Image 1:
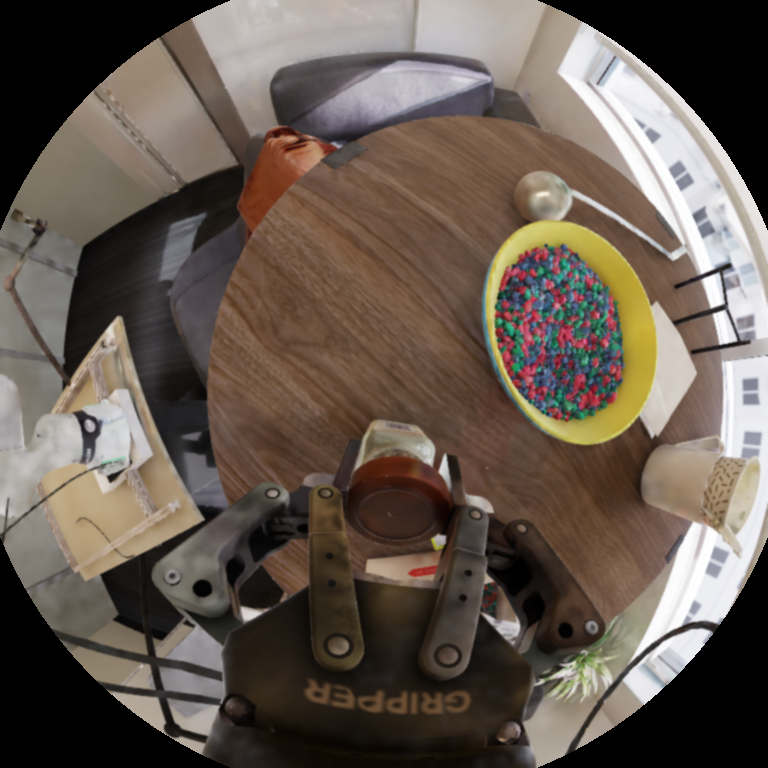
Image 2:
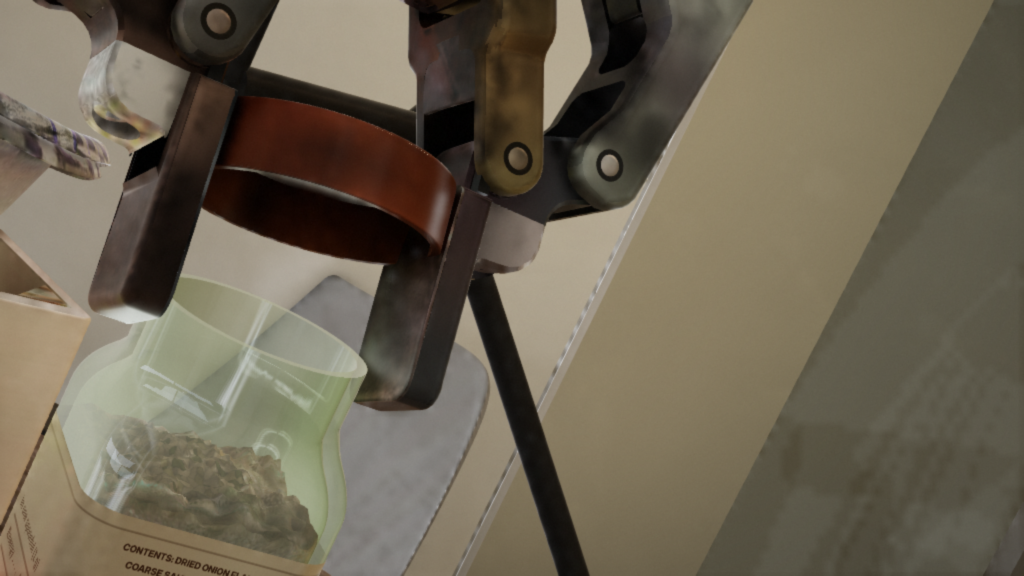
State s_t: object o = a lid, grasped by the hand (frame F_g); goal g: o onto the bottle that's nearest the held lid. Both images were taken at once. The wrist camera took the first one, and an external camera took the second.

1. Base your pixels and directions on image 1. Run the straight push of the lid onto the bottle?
Not yet. Swing the lid's back end 7 deg to the right and 23 deg toward the viewer, pivoting on its leading end. Then slide it straight on.

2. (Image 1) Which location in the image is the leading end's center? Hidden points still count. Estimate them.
[397, 496]

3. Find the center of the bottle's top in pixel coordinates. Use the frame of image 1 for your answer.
[395, 482]

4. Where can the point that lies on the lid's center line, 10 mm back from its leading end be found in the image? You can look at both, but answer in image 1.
[396, 512]

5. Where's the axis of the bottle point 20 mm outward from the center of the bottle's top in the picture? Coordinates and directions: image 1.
[397, 495]

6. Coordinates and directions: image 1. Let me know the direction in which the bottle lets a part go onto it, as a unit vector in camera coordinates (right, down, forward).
[0.01, 0.04, 1.00]

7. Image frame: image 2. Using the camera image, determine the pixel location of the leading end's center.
[307, 218]

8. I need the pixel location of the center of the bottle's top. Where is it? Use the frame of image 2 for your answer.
[262, 323]

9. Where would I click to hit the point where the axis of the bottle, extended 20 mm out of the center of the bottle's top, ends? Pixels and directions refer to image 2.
[311, 215]

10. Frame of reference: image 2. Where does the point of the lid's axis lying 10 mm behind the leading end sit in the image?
[323, 163]

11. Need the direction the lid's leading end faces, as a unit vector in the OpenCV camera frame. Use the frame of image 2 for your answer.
[-0.24, 0.94, -0.24]

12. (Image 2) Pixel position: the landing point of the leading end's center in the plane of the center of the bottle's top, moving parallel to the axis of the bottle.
[259, 322]

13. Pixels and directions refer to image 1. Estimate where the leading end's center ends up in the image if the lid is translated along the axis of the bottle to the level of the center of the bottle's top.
[396, 483]

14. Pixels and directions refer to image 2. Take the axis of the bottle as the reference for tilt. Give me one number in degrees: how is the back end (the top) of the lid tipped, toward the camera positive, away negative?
-23°

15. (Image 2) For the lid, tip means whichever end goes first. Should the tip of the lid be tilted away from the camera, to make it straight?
Yes
